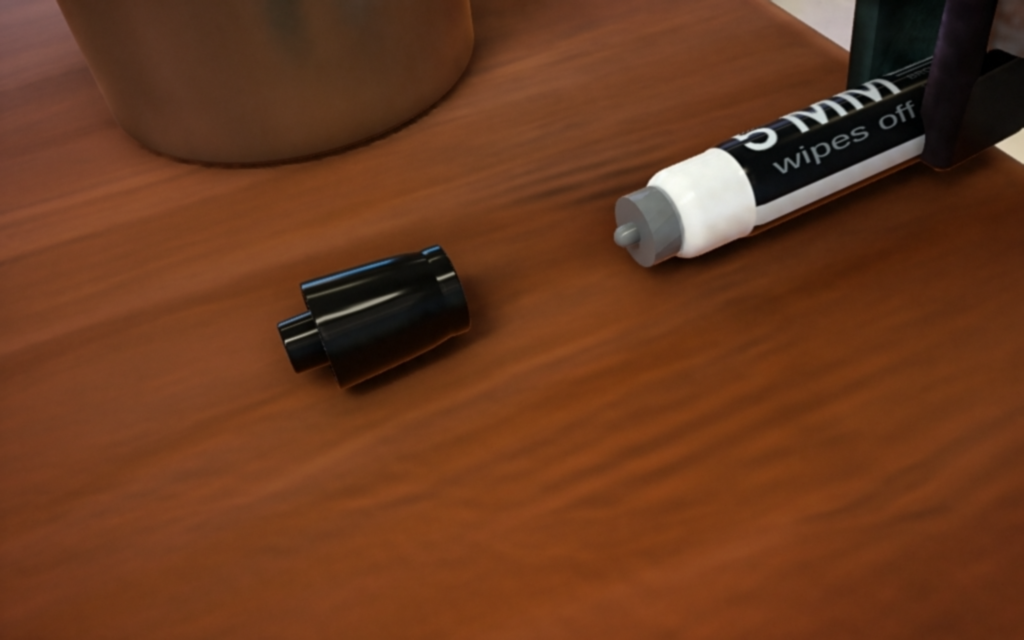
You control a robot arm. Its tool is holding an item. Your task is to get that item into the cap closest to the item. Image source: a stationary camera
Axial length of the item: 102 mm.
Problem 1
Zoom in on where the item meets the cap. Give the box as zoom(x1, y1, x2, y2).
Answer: zoom(260, 30, 850, 620)
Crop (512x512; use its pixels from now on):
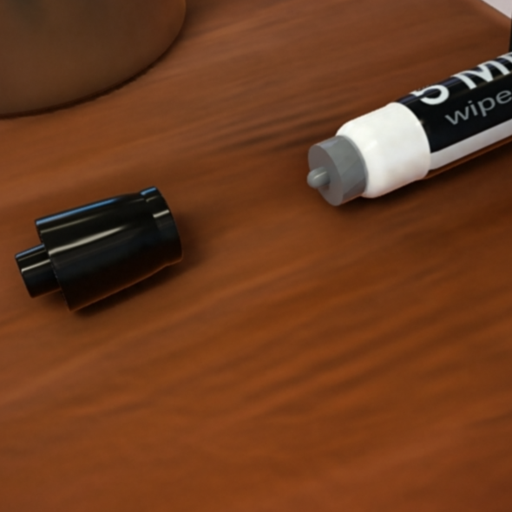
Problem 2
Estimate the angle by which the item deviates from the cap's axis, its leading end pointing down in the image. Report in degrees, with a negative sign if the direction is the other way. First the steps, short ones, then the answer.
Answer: Leading end at (308, 182)
30 mm back along its center line: (432, 129)
If it were straight, that would be at (433, 135)
The difference has a component of 5.7 px up in the image
At about 4.8 px/mm, that's 5.7 / 4.8 = 1.2 mm
Its tail end leans asin(1.2 / 30) = 2° that way, so its leading end points down in the image
=> +2
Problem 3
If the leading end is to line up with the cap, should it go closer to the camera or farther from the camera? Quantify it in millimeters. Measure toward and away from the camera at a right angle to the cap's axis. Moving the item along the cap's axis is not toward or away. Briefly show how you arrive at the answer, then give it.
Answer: Leading end at (308, 182), cap at (167, 223)
Gap along the axis ≈ 29.1 mm
Pushed straight in, it lands at (173, 233)
Its miss has a component of 2.3 px closer to the camera
Scale that way ≈ 1.01 px/mm
Offset = 2.3 / 1.01 = 2.3 mm
=> 2.3 mm farther
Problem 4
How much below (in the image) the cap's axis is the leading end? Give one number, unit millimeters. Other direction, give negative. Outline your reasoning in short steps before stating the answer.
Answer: Leading end at (308, 182), cap at (167, 223)
Gap along the axis ≈ 29.1 mm
Pushed straight in, it lands at (173, 233)
Its miss has a component of 12.2 px down in the image
Scale that way ≈ 5.27 px/mm
Offset = 12.2 / 5.27 = 2.3 mm
=> +2.3
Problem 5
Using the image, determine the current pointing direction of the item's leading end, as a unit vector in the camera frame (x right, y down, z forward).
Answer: [-0.89, 0.39, -0.23]
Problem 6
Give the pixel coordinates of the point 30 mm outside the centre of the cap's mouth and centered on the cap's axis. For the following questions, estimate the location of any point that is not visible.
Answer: (304, 171)
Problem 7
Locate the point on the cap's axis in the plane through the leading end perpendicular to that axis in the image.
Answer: (300, 173)
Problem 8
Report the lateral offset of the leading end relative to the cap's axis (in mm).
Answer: 3.2
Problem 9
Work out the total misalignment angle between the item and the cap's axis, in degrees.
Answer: 2
